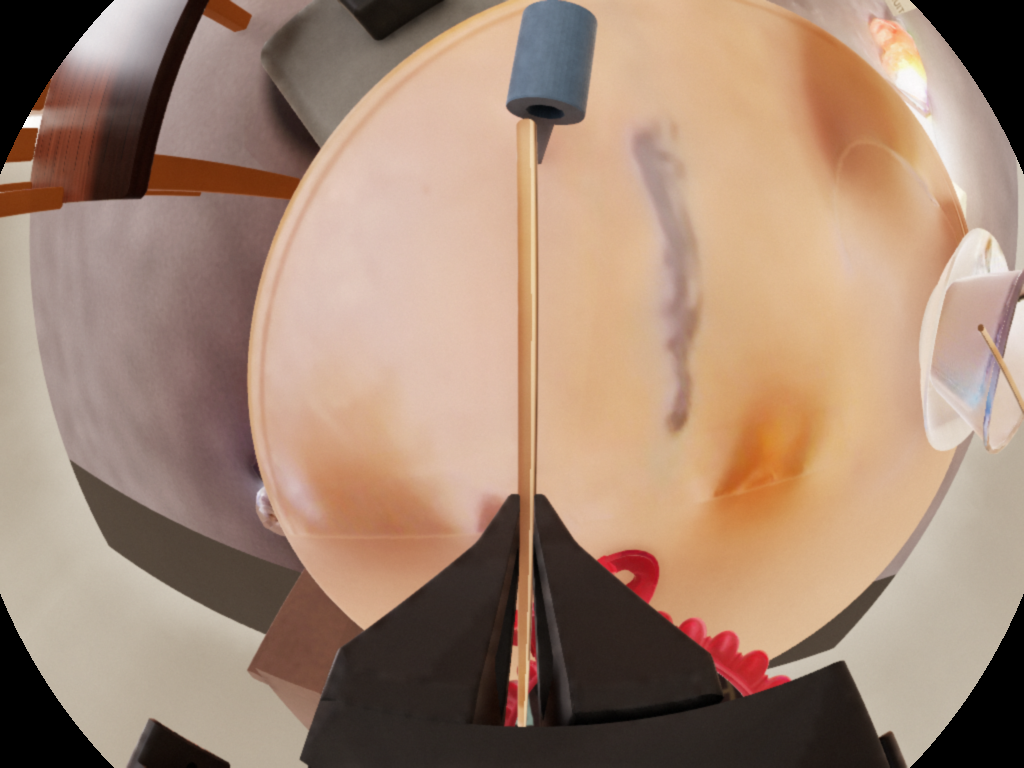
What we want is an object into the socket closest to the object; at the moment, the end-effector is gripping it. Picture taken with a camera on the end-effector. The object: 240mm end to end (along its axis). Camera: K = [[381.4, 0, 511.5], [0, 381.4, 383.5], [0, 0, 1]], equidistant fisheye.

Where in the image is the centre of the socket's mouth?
(545, 112)

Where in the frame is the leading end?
(526, 122)

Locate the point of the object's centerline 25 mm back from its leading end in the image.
(527, 201)

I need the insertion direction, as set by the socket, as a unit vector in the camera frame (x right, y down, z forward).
[0.14, -0.93, -0.35]

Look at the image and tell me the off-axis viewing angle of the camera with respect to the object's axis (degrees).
60°

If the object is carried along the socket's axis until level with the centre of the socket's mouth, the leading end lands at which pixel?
(527, 116)

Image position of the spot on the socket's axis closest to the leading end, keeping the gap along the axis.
(544, 117)

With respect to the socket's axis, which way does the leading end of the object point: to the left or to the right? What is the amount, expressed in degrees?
Left, 8°

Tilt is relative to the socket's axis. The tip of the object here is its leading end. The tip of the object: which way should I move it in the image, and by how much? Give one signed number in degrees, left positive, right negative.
-8°

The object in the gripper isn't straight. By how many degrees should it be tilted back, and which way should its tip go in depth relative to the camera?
11°, tip toward the camera

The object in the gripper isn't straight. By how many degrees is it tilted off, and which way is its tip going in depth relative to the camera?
11°, tip away from the camera

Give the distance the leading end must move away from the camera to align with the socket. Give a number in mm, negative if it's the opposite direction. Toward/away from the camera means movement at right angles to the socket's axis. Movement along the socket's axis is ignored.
-6.2

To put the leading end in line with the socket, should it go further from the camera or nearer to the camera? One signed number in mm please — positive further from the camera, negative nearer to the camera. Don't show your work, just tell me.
-6.2

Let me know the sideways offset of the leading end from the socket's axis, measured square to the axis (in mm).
7.8 mm
